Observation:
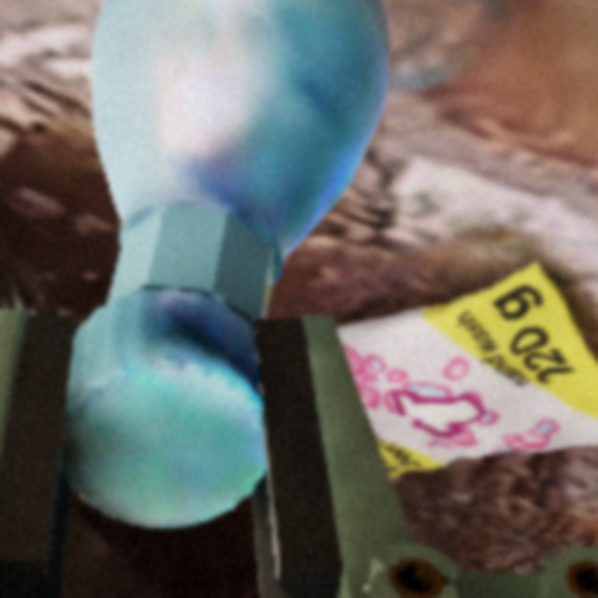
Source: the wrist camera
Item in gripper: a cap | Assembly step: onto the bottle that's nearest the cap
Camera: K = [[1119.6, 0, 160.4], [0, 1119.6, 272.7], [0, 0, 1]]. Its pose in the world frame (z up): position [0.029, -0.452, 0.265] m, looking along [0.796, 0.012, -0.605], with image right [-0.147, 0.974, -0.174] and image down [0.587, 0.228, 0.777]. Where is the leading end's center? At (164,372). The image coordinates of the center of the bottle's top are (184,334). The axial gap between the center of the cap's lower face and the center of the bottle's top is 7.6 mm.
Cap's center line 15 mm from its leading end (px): (164,432)
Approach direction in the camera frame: [0.17, -0.78, 0.61]
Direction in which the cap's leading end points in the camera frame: [0.01, -0.51, 0.86]
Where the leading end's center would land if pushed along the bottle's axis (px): (172,332)
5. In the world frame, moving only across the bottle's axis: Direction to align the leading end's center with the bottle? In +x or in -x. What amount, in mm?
-x, 0.3 mm
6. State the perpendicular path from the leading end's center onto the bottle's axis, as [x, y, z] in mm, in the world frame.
[-0.3, 1.9, 0.0]
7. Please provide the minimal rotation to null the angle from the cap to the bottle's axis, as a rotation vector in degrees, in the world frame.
[6, 23, 0]
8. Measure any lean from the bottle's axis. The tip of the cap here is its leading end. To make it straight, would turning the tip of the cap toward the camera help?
Yes
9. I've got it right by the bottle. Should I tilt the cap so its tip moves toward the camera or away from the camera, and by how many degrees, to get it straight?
Tip toward the camera, 22.6°
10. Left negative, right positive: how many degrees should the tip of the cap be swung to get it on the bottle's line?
6.7°
